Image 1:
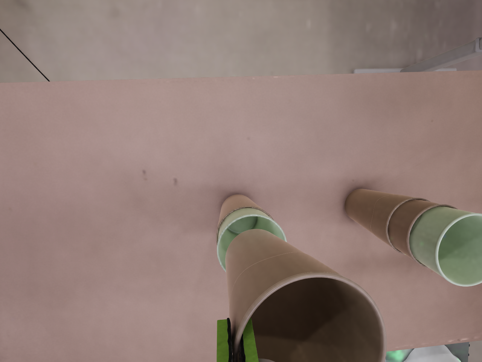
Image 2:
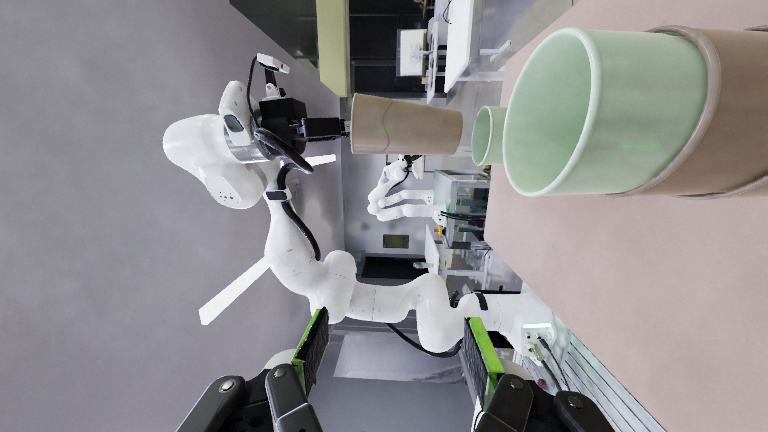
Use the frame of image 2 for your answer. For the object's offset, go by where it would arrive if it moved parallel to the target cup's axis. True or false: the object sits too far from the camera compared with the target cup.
True
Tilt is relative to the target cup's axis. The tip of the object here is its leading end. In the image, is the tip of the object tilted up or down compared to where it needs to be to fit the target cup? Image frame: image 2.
down
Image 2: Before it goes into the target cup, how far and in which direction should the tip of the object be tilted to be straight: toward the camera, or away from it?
3° toward the camera
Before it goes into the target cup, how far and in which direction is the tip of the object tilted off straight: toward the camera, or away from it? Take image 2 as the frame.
3° away from the camera
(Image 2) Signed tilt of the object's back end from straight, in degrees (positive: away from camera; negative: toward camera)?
-3°
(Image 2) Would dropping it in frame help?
Yes
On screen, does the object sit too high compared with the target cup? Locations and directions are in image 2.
Yes
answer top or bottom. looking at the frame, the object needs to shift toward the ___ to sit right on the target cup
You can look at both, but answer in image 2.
bottom
